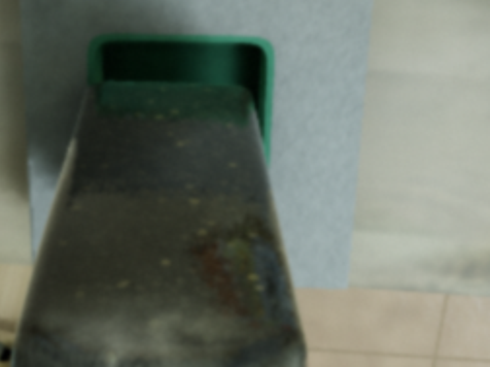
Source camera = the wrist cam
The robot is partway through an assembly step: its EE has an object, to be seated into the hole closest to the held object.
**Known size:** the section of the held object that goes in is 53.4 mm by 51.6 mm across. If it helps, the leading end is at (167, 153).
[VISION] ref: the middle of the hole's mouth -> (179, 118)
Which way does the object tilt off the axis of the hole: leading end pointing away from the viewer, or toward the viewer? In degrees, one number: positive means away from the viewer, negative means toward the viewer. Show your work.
Leading end at (167, 153)
50 mm back along its center line: (164, 244)
If it were straight, that would be at (161, 243)
The difference has a component of 0.1 px away from the viewer
At about 3.31 px/mm, that's 0.1 / 3.31 = 0.0 mm
Its back end leans asin(0.0 / 50) = 0° that way
Answer: 0
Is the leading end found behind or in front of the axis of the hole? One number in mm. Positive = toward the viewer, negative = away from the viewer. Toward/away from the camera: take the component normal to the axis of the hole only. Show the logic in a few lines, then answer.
Leading end at (167, 153), hole at (179, 118)
Gap along the axis ≈ 0.8 mm
Pushed straight in, it lands at (167, 152)
Its miss has a component of 34.3 px away from the viewer
Scale that way ≈ 2.81 px/mm
Offset = 34.3 / 2.81 = 12.2 mm
Answer: -12.2
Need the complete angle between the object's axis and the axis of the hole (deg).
1
